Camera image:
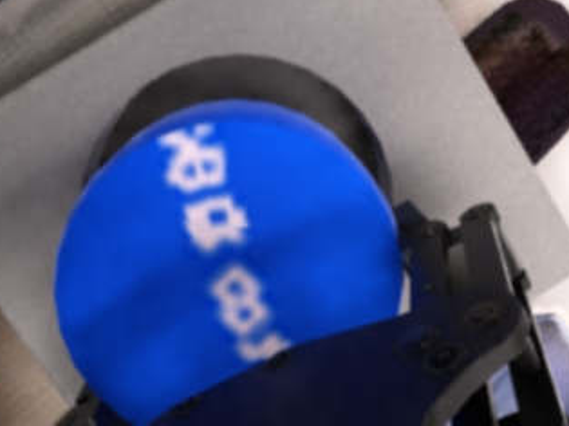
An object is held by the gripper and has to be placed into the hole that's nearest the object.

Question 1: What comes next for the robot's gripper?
Swing the object's back end 2° toward the viewer, pivoting on its leading end. Shift the object 8 mm toward the viewer. Then slide it straight in.
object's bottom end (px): (235, 246)
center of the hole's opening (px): (239, 210)
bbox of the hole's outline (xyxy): [80, 55, 392, 361]
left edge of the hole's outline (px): (78, 205)
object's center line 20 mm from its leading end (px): (233, 280)
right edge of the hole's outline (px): (394, 216)
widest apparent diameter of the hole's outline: 316 px
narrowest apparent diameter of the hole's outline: 304 px
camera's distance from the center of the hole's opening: 16.9 cm
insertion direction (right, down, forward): [-0.09, -0.08, 0.99]
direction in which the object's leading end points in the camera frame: [-0.08, -0.12, 0.99]
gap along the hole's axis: 3 mm
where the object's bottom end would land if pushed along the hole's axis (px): (235, 242)
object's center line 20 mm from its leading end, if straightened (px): (233, 277)
